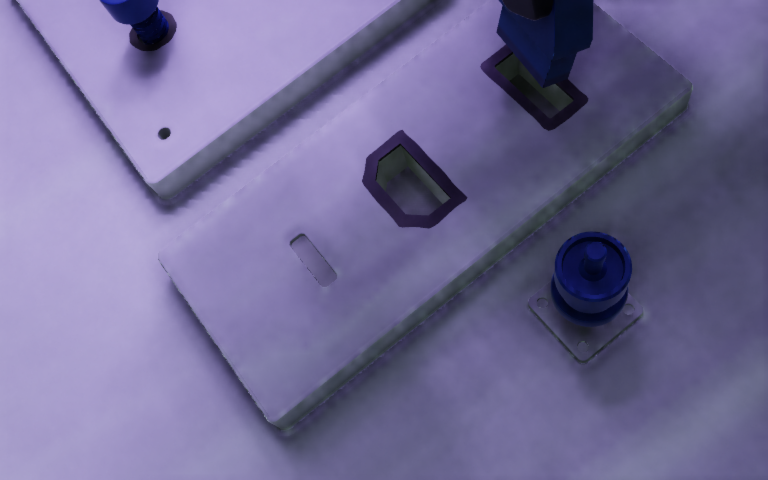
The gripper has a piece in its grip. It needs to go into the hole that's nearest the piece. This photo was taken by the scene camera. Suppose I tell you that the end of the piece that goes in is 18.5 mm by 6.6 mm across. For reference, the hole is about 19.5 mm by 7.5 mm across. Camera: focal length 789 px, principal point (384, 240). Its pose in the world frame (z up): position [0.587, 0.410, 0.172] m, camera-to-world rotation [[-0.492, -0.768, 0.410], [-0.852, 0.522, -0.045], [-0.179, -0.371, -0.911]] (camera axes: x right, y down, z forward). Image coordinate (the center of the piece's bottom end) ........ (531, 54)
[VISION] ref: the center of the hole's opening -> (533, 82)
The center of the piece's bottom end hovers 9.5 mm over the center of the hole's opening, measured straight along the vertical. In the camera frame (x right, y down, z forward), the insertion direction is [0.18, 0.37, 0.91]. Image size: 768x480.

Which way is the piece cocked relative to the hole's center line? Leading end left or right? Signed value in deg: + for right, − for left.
-13
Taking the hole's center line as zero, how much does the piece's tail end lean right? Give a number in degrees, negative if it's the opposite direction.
13
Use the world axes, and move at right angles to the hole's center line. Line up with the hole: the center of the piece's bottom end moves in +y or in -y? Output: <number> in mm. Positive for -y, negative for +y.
-0.2
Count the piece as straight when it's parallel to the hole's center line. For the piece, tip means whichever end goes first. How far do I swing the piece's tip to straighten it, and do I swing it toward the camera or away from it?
11°, away from the camera
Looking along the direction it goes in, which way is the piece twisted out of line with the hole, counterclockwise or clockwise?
It's twisted 9° clockwise out of line.
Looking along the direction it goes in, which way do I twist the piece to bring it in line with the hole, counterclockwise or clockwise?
Twist it 9° counterclockwise.
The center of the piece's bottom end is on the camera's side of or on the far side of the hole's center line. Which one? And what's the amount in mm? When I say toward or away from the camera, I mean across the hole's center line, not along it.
0.9 mm to the far side
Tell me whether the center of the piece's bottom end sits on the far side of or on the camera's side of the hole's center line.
Far side
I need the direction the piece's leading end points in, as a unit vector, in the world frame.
[-0.04, 0.29, -0.96]
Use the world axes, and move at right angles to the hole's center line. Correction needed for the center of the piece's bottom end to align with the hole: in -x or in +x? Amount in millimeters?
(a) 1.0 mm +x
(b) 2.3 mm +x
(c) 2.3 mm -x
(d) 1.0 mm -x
d
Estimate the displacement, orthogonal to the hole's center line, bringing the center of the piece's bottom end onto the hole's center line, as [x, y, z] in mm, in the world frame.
[-1.0, 0.2, 0.0]
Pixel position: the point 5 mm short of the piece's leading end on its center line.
(536, 37)
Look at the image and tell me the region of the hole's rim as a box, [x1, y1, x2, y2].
[493, 47, 575, 119]
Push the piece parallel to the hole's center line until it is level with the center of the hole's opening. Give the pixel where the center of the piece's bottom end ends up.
(531, 79)
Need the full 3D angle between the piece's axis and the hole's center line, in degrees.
17
